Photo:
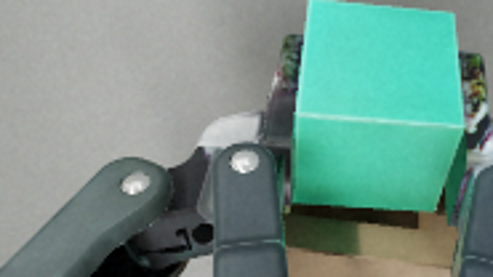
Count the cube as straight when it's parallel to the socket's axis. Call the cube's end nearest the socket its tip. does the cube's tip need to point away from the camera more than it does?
no
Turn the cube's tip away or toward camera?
toward
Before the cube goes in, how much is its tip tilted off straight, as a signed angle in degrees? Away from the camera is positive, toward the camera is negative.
+7°
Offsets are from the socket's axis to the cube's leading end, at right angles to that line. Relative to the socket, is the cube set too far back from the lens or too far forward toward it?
Too far back from the lens, 2.1 mm.
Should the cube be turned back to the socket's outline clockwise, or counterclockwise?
clockwise
